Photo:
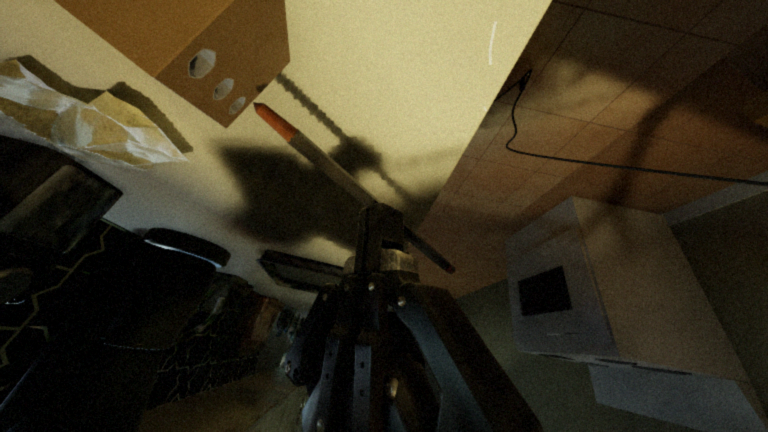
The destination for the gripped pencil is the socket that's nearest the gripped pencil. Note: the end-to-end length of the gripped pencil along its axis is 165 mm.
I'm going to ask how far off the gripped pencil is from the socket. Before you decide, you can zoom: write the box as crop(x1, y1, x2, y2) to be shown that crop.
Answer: crop(180, 40, 310, 170)
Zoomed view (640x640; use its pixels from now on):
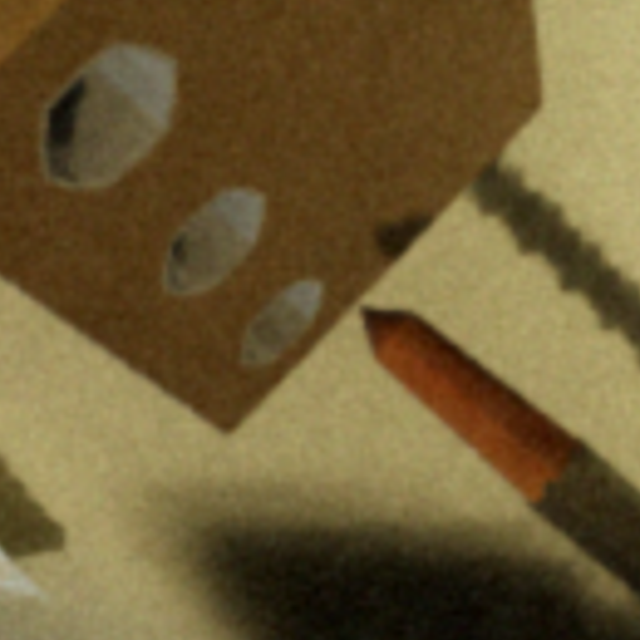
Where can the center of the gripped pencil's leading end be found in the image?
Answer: (358, 306)
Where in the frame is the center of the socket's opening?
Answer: (215, 242)
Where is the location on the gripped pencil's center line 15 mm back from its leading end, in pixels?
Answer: (522, 444)
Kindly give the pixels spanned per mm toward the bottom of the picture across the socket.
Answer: 13.4
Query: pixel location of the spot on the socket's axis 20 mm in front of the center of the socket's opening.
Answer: (450, 443)
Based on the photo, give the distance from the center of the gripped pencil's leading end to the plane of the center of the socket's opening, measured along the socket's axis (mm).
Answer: 8.1
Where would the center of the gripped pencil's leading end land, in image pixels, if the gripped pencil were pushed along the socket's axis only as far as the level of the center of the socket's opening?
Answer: (264, 223)
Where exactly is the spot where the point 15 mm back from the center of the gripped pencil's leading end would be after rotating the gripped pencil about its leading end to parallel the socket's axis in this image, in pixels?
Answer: (518, 445)
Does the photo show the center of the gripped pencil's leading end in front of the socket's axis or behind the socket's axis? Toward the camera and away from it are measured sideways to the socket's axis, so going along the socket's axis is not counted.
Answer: behind
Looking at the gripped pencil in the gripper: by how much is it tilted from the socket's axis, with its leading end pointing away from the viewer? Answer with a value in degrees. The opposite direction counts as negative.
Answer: -13
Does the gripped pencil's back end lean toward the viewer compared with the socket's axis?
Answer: no
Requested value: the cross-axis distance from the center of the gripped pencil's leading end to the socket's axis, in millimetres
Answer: 5.2
